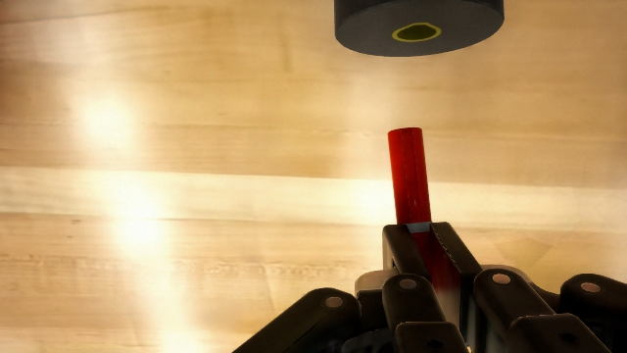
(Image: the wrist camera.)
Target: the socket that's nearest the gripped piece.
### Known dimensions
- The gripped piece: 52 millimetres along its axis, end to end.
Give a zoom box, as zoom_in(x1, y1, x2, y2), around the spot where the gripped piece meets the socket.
zoom_in(250, 0, 580, 330)
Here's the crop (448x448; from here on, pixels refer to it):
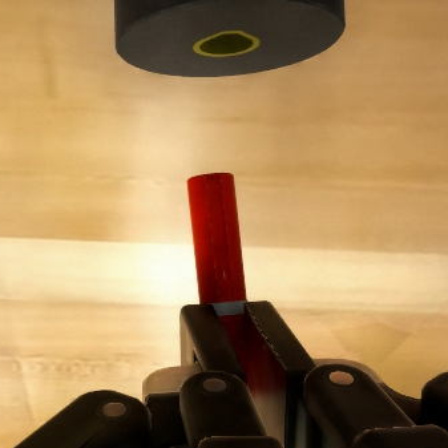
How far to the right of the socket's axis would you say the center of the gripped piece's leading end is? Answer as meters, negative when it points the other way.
-0.0049
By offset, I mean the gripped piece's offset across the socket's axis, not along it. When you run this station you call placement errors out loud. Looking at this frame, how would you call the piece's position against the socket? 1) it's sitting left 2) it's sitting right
1
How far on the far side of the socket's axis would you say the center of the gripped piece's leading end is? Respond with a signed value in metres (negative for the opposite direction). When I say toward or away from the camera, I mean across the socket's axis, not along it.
0.0003
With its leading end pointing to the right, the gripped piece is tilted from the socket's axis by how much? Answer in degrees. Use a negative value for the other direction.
-4.1
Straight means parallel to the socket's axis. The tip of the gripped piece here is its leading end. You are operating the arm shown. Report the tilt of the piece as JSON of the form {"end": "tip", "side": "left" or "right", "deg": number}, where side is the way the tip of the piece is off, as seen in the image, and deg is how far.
{"end": "tip", "side": "left", "deg": 4.1}
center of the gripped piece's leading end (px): (210, 176)
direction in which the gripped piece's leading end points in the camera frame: [-0.09, -0.99, 0.09]
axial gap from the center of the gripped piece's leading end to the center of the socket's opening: 0.0322 m
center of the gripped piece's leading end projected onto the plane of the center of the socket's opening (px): (206, 46)
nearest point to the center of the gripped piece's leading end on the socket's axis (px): (231, 175)
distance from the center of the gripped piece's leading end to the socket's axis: 0.0049 m
